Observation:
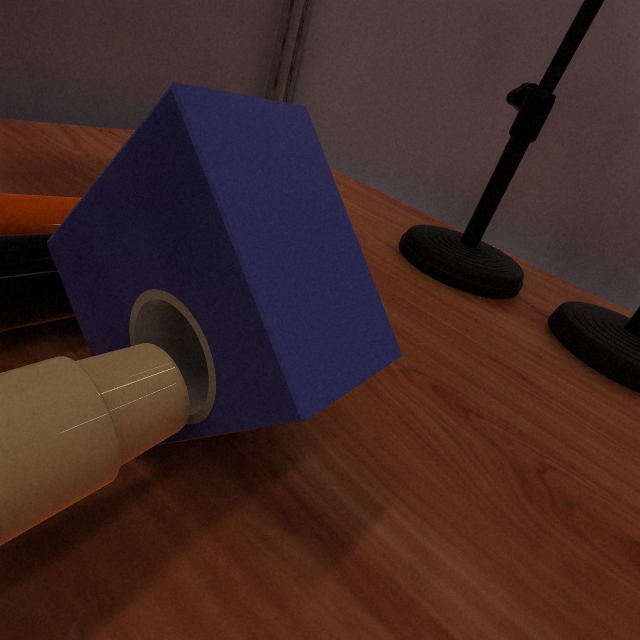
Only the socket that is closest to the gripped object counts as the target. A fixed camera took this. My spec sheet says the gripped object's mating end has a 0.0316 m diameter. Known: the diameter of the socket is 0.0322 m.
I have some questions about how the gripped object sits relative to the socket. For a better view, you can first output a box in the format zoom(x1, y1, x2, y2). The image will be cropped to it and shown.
zoom(0, 260, 270, 530)
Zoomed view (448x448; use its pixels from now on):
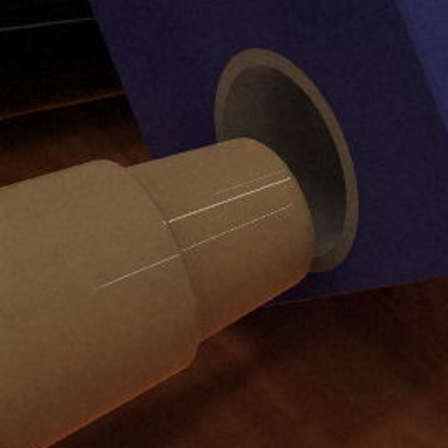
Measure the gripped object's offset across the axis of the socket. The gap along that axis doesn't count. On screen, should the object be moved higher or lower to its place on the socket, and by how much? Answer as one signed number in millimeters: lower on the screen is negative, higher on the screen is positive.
+6.3 mm
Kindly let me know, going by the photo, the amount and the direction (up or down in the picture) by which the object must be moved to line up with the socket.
Up, 6.3 mm
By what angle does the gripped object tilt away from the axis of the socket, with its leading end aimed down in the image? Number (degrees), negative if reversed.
0
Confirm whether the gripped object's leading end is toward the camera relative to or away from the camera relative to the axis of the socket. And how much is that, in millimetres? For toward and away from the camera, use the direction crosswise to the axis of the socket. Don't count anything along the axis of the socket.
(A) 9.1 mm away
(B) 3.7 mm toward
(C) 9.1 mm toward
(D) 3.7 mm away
D
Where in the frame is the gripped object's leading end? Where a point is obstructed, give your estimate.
[268, 210]
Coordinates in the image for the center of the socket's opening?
[280, 163]
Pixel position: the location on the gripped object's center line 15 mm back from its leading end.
[178, 248]
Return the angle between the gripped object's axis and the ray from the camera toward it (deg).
62
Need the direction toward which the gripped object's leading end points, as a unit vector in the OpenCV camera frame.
[0.60, -0.25, 0.76]
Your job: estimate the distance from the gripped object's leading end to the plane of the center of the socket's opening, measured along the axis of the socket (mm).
2.8
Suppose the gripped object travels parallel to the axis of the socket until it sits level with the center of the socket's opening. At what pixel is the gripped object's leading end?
[283, 203]
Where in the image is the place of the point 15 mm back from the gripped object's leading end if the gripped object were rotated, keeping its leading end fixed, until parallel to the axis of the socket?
[178, 247]
